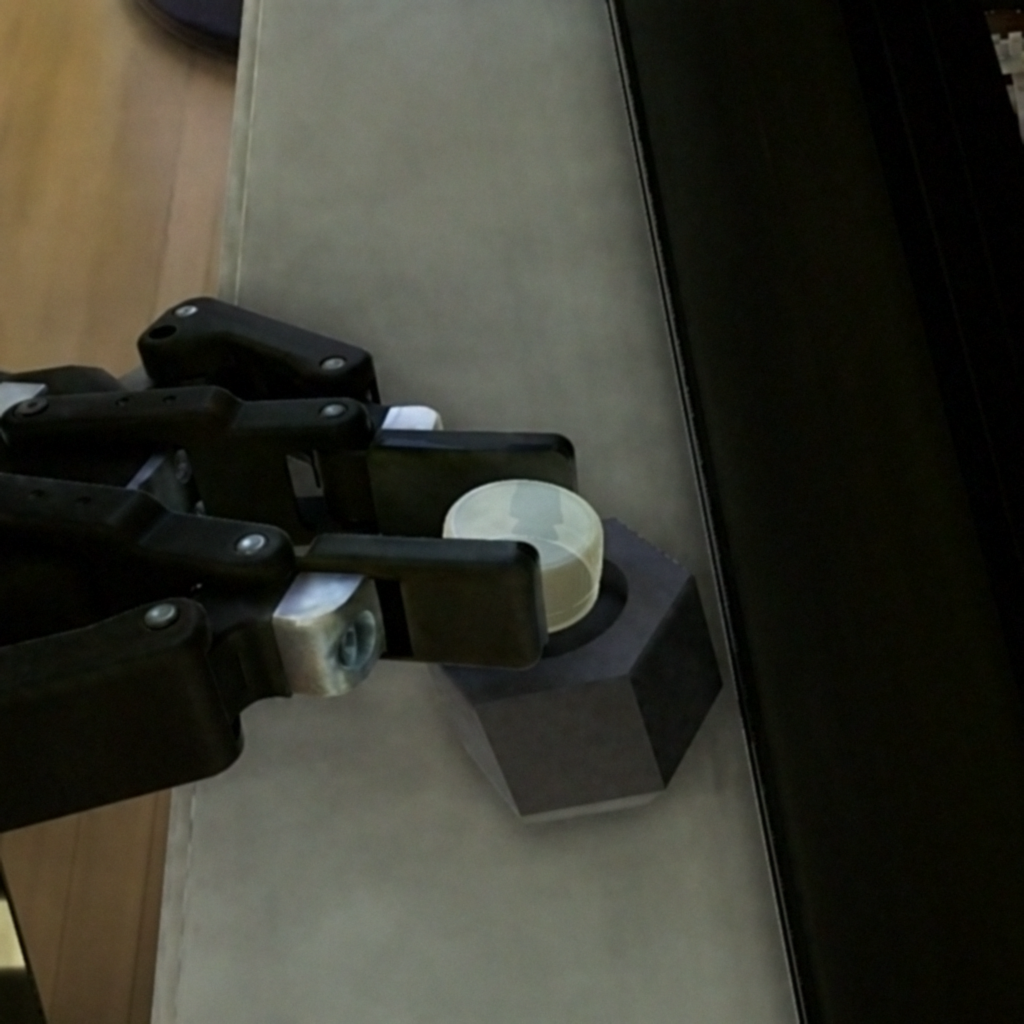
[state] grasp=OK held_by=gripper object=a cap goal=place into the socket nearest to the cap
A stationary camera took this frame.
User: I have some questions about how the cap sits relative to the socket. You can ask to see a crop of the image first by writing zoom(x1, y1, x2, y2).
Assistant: zoom(390, 420, 720, 750)
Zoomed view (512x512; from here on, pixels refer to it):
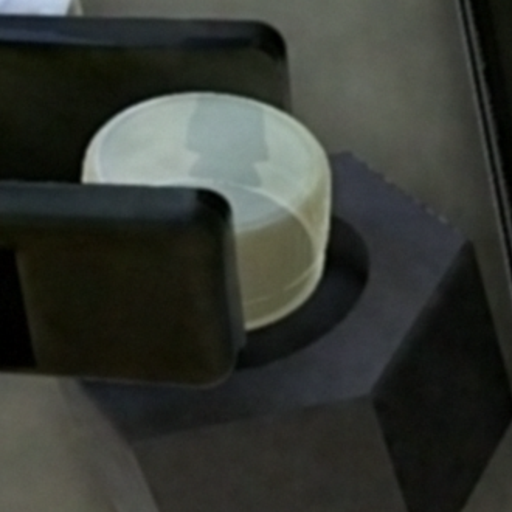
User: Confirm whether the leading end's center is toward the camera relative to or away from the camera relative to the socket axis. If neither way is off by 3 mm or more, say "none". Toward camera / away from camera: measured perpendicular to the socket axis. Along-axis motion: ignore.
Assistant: none
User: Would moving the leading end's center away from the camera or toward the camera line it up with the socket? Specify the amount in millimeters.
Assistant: away, 2.1 mm
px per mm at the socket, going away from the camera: 5.3
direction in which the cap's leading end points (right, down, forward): [-0.04, 0.80, 0.60]
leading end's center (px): (202, 252)
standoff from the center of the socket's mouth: 8.1 mm
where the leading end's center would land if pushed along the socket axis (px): (222, 306)
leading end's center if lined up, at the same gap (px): (228, 230)
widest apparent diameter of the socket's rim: 249 px
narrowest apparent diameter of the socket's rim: 152 px
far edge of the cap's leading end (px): (181, 177)
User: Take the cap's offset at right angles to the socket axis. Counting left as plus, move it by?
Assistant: -3.5 mm
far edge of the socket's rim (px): (222, 217)
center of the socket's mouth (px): (248, 285)
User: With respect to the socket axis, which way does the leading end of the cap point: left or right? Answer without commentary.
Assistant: left
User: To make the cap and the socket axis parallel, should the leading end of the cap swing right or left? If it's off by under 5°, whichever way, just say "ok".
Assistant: right
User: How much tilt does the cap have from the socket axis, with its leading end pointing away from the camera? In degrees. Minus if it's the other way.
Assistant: 7
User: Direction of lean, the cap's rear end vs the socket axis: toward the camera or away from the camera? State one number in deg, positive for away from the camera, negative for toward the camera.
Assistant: -7
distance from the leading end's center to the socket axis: 4.1 mm
